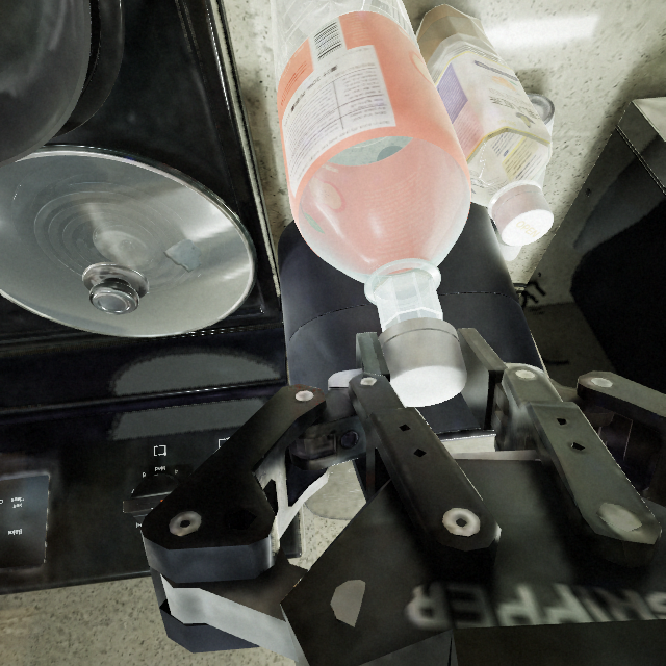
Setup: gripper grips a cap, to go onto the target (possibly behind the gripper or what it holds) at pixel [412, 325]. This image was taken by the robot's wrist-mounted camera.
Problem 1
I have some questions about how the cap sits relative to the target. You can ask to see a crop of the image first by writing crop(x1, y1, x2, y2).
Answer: crop(320, 270, 490, 440)
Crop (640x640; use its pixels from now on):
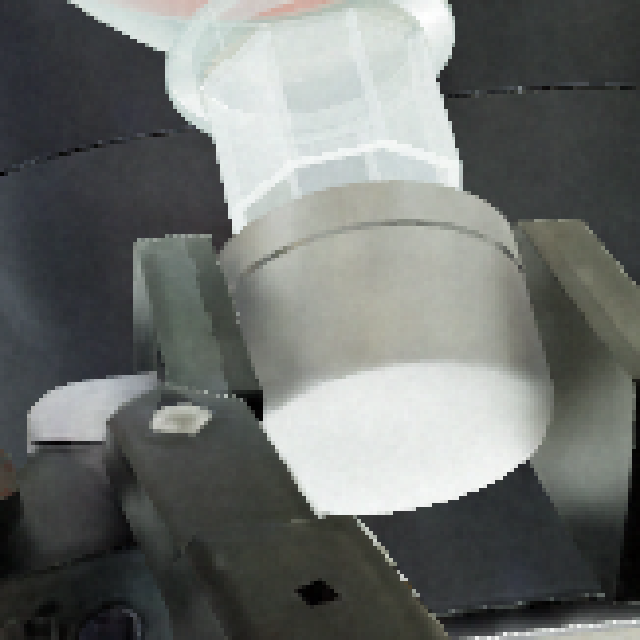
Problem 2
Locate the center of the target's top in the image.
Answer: (346,211)
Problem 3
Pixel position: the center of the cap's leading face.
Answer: (358,272)
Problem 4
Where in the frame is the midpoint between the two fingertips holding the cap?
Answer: (353,316)
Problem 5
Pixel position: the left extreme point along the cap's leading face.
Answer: (208,304)
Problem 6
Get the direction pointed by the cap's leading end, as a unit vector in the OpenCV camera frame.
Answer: [-0.06, -0.80, 0.60]
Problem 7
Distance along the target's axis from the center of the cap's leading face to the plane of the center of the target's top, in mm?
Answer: 9.0 mm
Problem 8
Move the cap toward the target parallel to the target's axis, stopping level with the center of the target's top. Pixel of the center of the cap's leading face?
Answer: (340,198)
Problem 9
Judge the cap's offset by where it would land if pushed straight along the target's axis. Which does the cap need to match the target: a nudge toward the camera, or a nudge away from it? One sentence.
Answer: It needs a nudge away from the camera.
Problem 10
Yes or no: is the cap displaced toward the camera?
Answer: Yes
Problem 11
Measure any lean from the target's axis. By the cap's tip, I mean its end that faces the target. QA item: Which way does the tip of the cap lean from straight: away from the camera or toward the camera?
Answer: The tip leans 6° away from the camera.
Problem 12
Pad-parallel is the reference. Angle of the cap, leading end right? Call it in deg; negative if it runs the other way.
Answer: -1
